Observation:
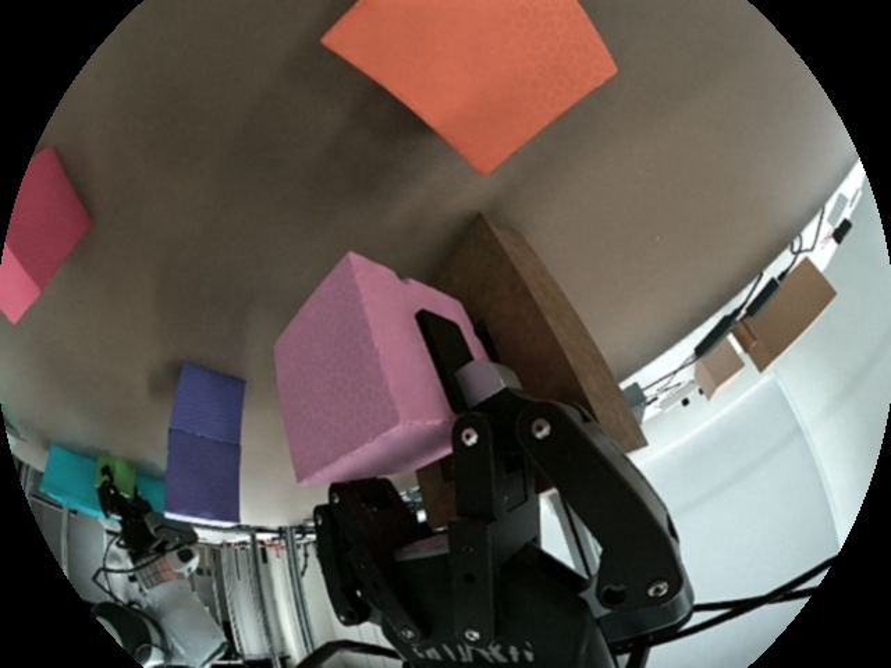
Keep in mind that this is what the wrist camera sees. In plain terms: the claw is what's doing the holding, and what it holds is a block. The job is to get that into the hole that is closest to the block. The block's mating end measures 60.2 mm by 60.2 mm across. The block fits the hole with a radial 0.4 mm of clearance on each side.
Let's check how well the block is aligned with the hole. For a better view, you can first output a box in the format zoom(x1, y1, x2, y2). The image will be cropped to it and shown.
zoom(200, 190, 620, 610)
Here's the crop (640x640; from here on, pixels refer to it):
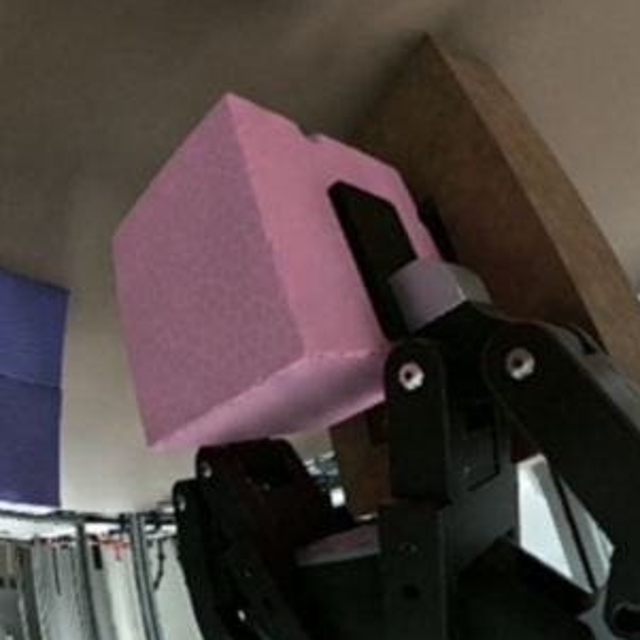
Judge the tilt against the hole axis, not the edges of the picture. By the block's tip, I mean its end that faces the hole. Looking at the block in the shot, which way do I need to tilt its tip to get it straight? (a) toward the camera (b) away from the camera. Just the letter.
a
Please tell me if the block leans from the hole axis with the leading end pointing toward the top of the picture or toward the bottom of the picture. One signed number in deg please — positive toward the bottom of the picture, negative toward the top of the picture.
-1.5
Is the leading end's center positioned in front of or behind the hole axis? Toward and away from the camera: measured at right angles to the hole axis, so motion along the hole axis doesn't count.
Behind
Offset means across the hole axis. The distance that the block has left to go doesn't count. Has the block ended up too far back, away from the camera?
Yes
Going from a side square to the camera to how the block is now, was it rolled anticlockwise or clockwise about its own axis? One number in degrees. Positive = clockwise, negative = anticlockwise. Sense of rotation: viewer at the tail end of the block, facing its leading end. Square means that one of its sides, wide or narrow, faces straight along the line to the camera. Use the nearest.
-31.6
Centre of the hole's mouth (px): (401, 327)
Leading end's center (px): (361, 302)
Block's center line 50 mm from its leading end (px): (227, 291)
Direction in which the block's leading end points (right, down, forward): [0.58, 0.18, 0.79]
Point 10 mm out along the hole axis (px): (375, 326)
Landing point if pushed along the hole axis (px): (396, 305)
